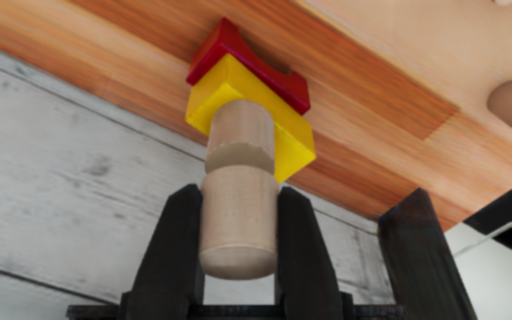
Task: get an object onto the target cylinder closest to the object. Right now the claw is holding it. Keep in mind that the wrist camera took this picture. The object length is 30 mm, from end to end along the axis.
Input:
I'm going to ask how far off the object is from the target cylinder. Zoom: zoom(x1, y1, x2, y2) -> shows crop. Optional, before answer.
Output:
zoom(100, 50, 340, 290)
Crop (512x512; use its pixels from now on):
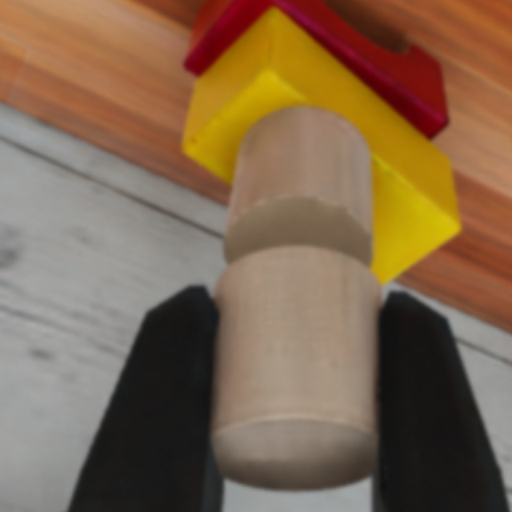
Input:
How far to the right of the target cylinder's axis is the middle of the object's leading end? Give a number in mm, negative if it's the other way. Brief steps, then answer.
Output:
Leading end at (298, 293), target cylinder at (298, 254)
Gap along the axis ≈ 13.0 mm
Pushed straight on, it lands at (301, 243)
Its miss has a component of 2.3 px right
Scale that way ≈ 5.36 px/mm
Offset = 2.3 / 5.36 = 0.4 mm
Answer: 0.4
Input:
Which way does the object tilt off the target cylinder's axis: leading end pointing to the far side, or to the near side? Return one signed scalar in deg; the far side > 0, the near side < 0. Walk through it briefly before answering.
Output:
If it were straight, the object would be seen about 46° from end-on
It's seen about 57° from end-on
Its back end leans 57 - 46 = 11° to the far side, so its leading end points to the near side
Answer: -11
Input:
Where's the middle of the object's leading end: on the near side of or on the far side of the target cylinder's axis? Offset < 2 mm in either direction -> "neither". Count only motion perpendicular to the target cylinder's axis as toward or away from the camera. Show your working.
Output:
Leading end at (298, 293), target cylinder at (298, 254)
Gap along the axis ≈ 13.0 mm
Pushed straight on, it lands at (301, 243)
Its miss has a component of 11.2 px to the near side
Scale that way ≈ 3.95 px/mm
Offset = 11.2 / 3.95 = 2.8 mm
Answer: Near side
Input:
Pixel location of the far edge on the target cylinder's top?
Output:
(295, 307)
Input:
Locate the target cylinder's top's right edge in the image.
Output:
(374, 259)
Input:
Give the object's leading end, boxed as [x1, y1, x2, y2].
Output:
[214, 243, 381, 335]
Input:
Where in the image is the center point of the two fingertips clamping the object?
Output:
(298, 328)
